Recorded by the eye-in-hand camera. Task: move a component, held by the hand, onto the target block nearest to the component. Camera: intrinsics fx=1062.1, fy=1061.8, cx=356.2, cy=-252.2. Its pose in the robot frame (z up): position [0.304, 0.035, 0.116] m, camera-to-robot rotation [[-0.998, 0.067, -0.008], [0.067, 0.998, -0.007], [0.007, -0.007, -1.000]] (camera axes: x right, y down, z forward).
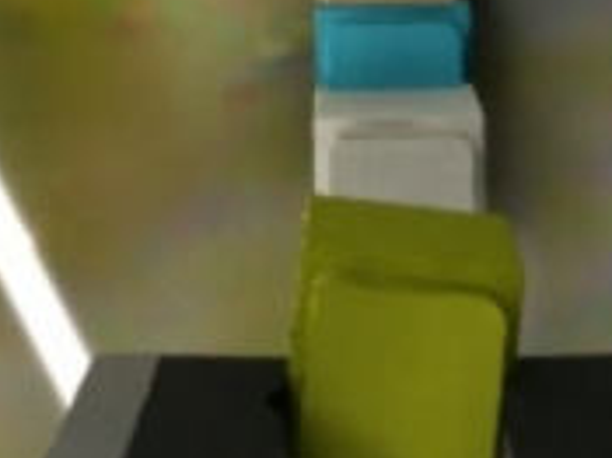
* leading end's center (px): (396, 303)
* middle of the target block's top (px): (402, 255)
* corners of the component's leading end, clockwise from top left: (308, 191), (507, 215), (485, 416), (285, 392)
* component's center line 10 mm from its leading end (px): (401, 377)
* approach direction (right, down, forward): [-0.01, 0.01, 1.00]
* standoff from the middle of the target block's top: 13.0 mm
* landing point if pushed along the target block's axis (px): (390, 230)
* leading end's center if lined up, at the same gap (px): (410, 332)
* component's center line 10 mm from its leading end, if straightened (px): (403, 378)
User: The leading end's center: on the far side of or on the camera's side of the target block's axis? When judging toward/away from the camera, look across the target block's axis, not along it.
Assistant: camera's side
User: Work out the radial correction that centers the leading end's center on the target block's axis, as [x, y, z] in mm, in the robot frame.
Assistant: [-1.0, 2.3, 0.0]
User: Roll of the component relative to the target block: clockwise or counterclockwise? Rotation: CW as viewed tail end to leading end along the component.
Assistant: clockwise
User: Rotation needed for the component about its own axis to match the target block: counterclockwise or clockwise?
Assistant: counterclockwise
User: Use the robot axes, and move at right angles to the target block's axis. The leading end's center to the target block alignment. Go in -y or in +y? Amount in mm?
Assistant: +y, 2.3 mm
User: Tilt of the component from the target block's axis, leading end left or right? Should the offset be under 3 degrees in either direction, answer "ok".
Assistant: ok
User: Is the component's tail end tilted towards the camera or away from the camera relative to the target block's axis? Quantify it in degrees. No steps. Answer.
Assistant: 0 degrees
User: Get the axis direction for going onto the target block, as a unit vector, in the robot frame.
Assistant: [0.00, 0.00, -1.00]
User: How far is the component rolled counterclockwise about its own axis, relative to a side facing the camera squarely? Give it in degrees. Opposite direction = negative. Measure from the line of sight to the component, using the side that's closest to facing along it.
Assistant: -10
